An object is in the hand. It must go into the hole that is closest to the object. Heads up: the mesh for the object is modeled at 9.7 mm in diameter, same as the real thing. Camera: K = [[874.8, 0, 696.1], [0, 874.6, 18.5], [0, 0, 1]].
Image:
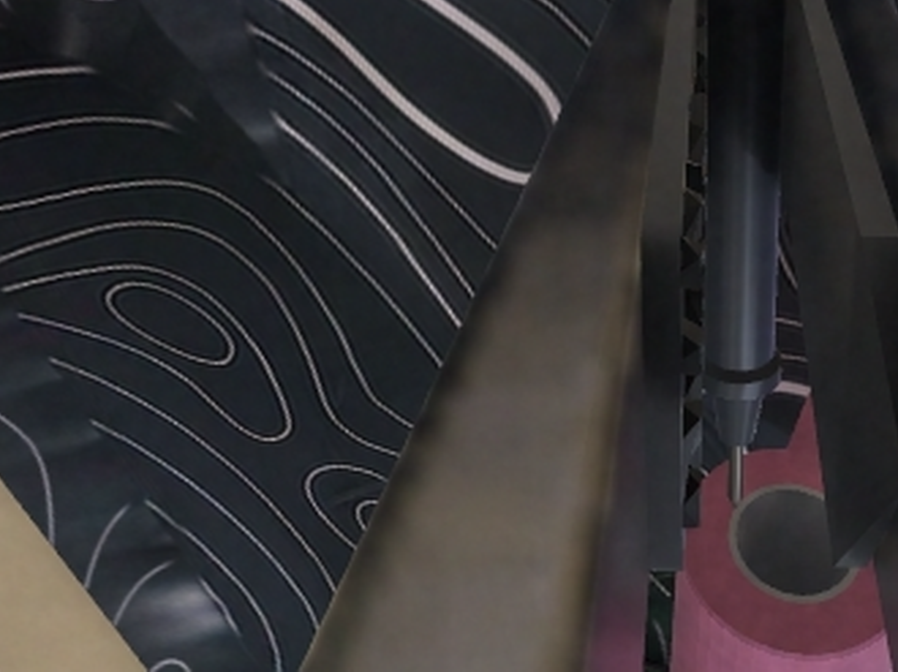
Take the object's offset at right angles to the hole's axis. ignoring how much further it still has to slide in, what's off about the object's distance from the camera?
it's too close
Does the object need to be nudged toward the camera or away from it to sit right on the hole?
Away from it
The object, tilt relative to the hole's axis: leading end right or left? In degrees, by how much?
right, 4 degrees
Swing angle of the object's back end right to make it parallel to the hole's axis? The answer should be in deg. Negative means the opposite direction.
4
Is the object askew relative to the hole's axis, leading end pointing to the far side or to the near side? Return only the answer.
near side
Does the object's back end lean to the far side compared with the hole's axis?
yes
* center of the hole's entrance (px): [794, 539]
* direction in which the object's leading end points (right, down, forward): [-0.01, 0.98, 0.21]
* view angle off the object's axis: 49 degrees
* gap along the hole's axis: 13.3 mm
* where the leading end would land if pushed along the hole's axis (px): [727, 591]
